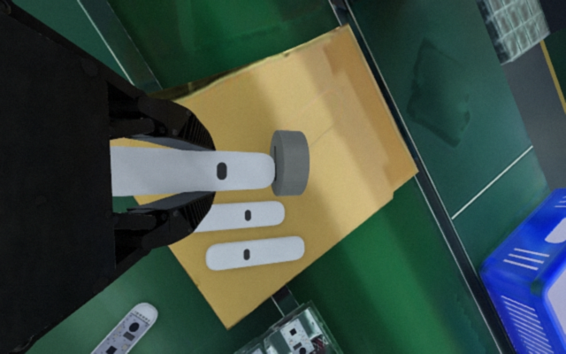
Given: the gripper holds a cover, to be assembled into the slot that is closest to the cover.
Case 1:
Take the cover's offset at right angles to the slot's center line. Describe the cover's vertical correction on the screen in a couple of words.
Move it up

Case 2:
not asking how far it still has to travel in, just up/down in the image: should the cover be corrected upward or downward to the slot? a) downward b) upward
b

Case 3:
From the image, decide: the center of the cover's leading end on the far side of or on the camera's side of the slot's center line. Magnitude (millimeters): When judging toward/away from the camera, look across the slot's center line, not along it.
Unclear from this view: probably between 10.0 mm to the camera's side and 11.0 mm to the far side. A closer look or another angle would help.

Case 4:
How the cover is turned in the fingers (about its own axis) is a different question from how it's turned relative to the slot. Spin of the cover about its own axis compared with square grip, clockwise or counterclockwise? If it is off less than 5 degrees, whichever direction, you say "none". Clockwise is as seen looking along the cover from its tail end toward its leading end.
none

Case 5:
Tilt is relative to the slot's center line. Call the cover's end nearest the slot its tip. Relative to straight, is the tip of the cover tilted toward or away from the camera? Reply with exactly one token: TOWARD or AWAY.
AWAY

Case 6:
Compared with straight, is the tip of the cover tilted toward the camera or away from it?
The tip is tilted 15° away from the camera.

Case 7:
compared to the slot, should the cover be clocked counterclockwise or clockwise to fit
counterclockwise
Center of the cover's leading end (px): [274, 170]
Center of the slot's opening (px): [275, 163]
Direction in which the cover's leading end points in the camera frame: [0.86, -0.02, 0.51]
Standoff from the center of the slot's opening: 1.4 mm
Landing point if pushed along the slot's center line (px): [276, 170]
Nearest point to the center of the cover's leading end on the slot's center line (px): [274, 163]
